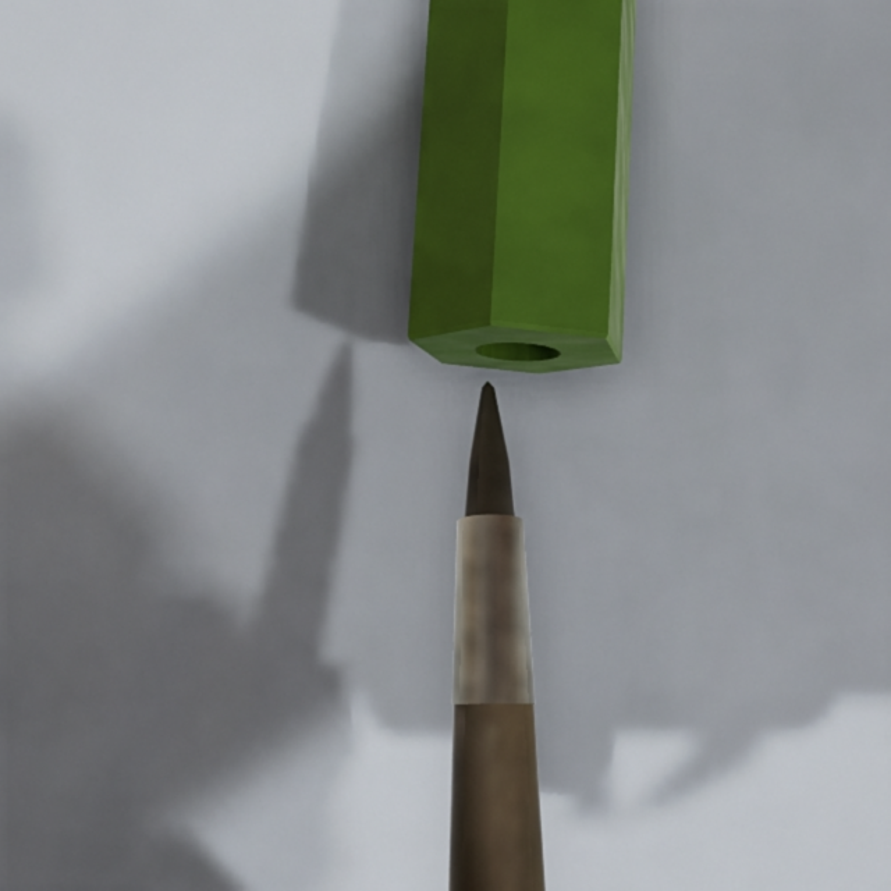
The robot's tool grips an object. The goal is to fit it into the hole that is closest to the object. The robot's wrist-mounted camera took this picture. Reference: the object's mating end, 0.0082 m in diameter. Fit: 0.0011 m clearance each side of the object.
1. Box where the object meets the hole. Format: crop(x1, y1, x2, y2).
crop(280, 230, 690, 640)
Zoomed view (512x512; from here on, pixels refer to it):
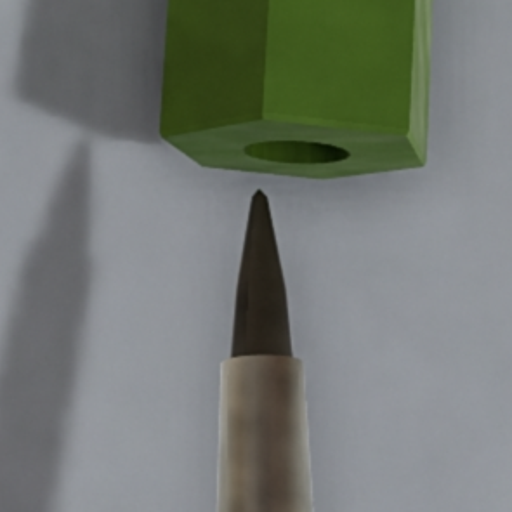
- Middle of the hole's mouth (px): (296, 152)
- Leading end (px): (259, 187)
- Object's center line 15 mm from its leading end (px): (261, 343)
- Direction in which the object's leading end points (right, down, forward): [-0.01, -0.96, 0.27]
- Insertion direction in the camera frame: [0.06, -0.99, 0.11]
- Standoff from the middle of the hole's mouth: 4.3 mm
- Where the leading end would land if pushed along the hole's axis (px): (261, 143)
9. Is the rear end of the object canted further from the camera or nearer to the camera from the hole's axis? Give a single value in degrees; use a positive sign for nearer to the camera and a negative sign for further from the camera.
+9
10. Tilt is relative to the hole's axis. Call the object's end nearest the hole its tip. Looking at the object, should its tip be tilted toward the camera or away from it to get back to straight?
toward
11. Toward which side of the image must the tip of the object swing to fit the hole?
Right
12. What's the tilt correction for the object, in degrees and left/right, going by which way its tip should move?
4° right
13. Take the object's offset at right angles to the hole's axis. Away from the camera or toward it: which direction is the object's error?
Toward the camera.
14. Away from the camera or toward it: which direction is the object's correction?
Away from the camera.
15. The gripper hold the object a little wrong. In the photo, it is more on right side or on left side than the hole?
Left side
